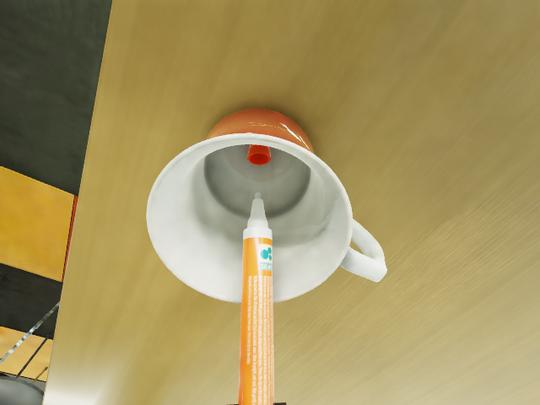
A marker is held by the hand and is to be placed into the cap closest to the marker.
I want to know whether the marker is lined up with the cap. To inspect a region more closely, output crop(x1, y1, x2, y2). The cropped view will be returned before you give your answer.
crop(200, 140, 320, 260)
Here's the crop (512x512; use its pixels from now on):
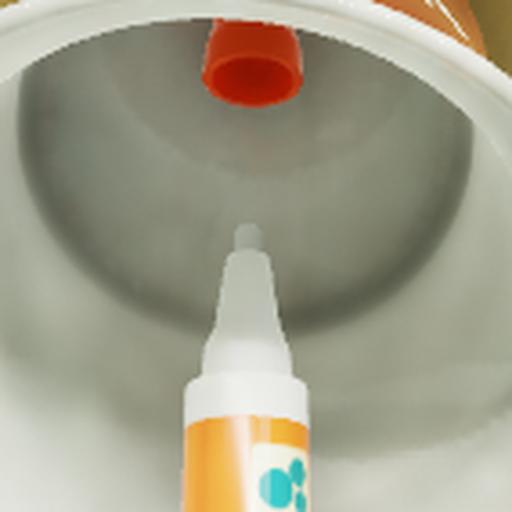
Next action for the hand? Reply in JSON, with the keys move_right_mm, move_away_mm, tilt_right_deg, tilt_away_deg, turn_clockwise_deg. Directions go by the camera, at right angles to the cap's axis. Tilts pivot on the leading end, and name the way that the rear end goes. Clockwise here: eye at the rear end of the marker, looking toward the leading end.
{"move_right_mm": 0.3, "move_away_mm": -2.4, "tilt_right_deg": -1, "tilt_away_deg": 2, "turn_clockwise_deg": 0}
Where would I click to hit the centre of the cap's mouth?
[252, 80]
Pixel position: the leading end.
[248, 226]
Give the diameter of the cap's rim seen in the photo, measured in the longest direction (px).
83
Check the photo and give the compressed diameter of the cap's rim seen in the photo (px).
45
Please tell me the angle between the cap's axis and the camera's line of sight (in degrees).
58
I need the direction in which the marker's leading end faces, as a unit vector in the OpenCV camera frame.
[-0.01, -0.92, 0.40]
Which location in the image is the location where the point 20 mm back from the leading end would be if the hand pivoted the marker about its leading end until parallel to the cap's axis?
[245, 358]
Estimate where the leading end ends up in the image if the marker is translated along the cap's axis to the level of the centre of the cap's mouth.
[250, 88]
